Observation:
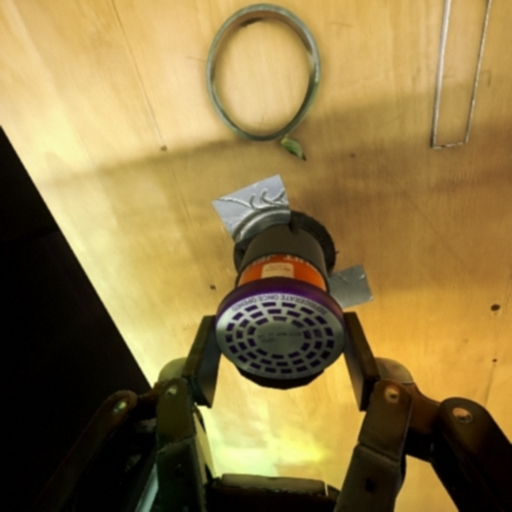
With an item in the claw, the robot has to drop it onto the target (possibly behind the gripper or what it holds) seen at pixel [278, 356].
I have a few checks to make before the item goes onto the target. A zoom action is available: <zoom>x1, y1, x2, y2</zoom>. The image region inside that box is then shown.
<zoom>160, 170, 430, 440</zoom>
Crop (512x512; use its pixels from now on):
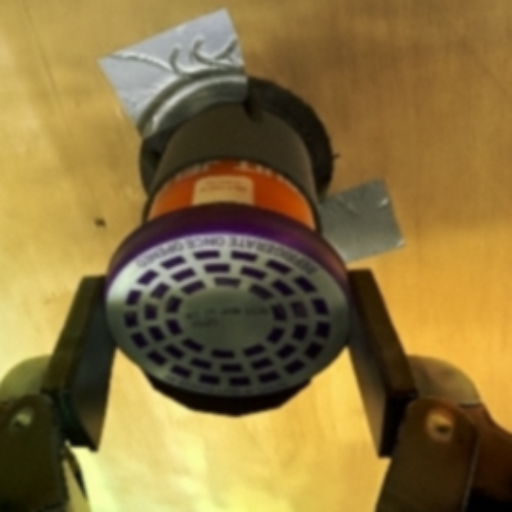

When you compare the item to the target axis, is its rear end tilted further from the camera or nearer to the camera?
further

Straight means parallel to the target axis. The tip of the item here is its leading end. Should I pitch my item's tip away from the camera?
Yes.

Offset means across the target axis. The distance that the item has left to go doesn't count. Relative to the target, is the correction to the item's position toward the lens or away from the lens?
Away from the lens

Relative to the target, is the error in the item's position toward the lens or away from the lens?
Toward the lens
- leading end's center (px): (225, 297)
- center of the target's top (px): (223, 353)
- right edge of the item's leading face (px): (350, 304)
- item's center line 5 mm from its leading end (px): (225, 311)
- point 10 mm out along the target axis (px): (222, 379)
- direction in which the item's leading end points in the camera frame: [0.09, -0.55, 0.83]
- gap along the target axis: 9.4 mm
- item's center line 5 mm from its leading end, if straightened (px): (225, 310)
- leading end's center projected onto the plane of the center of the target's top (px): (226, 275)
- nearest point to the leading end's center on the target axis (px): (222, 378)
